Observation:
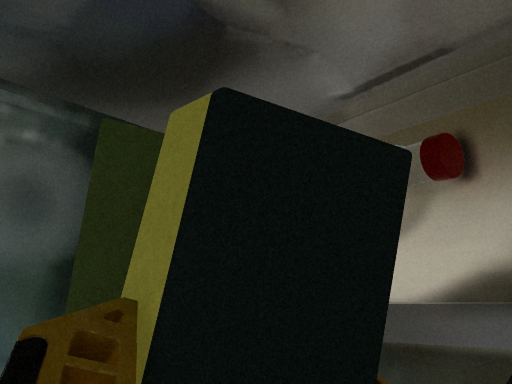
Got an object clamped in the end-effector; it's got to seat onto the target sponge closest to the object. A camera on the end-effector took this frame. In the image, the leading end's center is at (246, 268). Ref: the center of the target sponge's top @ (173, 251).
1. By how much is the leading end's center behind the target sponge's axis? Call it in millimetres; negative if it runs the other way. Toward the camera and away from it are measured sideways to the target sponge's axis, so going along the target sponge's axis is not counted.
5

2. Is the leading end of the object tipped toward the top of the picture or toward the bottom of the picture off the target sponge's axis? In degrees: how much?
1 deg down

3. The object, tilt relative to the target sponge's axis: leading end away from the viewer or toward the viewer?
away

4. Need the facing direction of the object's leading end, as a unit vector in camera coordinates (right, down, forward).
[-0.45, 0.20, 0.87]

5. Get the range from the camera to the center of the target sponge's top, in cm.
19.6 cm

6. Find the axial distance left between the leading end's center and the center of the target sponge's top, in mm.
43

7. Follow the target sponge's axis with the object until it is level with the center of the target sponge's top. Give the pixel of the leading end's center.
(187, 273)
